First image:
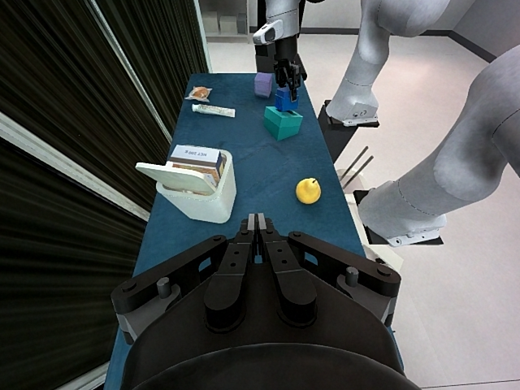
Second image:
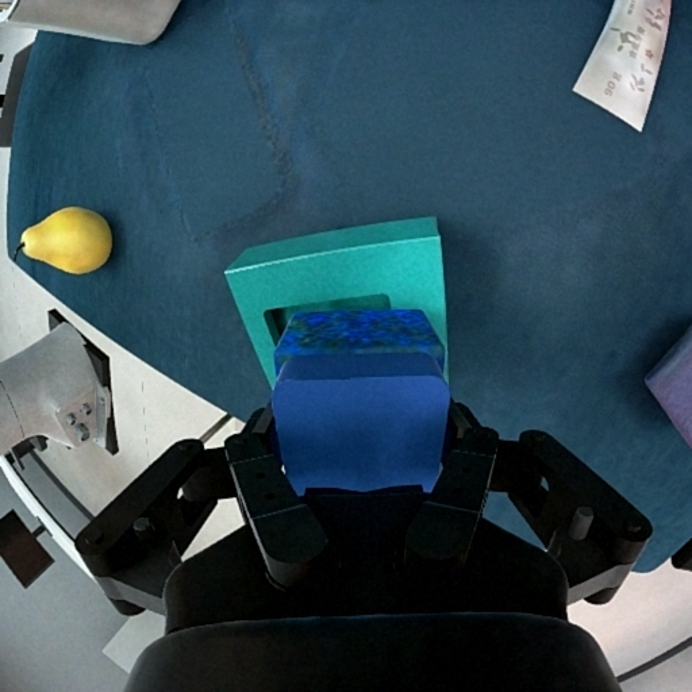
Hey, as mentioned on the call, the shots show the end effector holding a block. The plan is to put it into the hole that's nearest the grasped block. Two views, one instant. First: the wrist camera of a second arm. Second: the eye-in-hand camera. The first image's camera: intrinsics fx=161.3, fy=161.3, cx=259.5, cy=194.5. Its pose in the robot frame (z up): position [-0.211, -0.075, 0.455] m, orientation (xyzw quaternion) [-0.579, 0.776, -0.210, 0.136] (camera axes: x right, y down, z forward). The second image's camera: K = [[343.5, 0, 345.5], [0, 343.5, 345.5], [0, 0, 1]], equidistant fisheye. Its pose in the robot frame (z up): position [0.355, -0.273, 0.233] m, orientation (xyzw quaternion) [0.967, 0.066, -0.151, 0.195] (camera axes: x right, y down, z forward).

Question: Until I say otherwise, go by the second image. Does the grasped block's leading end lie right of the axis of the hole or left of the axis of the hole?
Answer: Right
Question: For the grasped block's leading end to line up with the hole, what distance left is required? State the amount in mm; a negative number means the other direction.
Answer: 13.2
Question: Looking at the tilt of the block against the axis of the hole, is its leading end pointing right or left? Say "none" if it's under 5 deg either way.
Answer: none
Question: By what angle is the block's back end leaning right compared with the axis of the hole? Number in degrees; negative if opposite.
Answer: 3
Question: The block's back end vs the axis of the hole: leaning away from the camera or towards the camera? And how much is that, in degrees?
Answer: Towards, 12 deg
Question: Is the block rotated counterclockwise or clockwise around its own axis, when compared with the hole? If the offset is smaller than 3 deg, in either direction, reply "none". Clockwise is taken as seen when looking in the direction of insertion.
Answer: Clockwise
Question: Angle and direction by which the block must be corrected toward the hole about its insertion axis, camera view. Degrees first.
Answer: 9° counterclockwise
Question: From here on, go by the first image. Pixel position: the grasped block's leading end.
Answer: (286, 107)
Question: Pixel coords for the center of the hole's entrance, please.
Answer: (286, 112)
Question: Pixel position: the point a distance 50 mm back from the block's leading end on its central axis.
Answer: (287, 92)
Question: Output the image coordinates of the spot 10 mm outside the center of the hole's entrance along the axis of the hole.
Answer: (287, 109)
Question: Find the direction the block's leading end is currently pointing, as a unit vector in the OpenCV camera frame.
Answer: [0.05, 0.72, 0.70]
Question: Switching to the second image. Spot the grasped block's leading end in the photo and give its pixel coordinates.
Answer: (359, 370)
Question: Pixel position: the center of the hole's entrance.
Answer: (336, 354)
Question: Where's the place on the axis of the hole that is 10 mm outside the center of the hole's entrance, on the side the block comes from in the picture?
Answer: (334, 366)
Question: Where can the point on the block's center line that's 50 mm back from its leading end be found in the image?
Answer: (361, 431)
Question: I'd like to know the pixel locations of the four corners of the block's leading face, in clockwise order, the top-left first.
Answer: (290, 312), (425, 308), (417, 419), (302, 422)
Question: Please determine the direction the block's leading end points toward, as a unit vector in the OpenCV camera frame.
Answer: [0.02, -0.41, 0.91]
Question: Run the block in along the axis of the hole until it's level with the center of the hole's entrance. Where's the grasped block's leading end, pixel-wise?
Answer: (360, 357)
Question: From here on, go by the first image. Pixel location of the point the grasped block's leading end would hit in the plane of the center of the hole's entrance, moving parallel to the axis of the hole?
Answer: (285, 110)
